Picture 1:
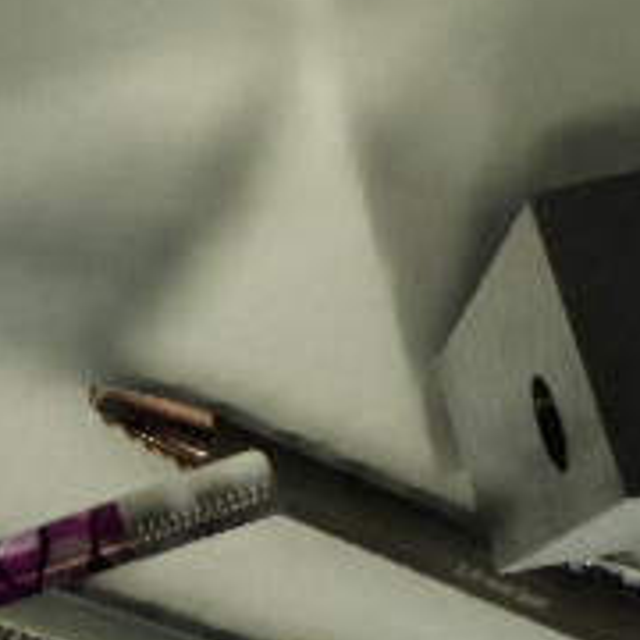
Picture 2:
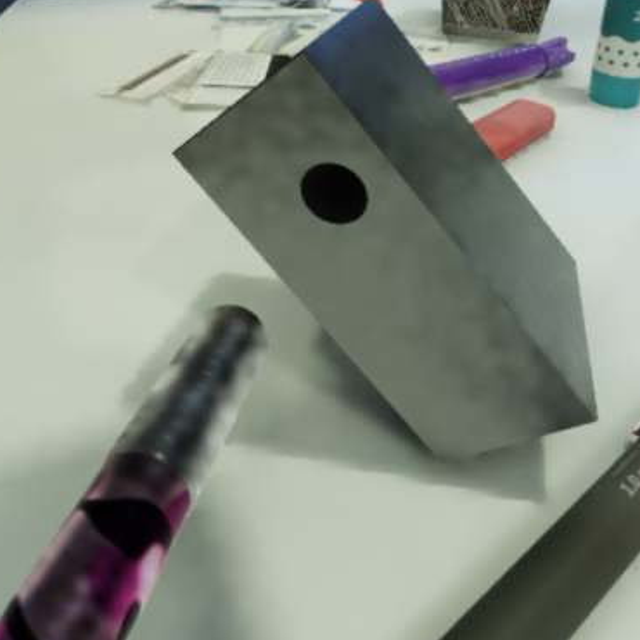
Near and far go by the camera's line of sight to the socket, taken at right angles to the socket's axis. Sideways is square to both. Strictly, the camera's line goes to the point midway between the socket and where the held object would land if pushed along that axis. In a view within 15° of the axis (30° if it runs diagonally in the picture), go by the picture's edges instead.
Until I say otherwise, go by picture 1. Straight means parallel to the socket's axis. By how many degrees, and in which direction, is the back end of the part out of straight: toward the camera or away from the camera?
2°, toward the camera
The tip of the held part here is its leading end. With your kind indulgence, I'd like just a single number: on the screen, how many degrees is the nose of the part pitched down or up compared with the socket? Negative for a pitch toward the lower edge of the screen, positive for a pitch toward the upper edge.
+8°
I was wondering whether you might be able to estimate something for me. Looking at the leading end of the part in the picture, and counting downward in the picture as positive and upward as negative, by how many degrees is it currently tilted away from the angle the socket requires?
-8°
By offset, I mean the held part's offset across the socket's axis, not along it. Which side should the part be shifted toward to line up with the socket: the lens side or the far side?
the far side
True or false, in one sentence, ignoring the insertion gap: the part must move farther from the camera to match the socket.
True, it must move farther from the camera.
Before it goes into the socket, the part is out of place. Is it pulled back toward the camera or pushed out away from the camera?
Pulled back
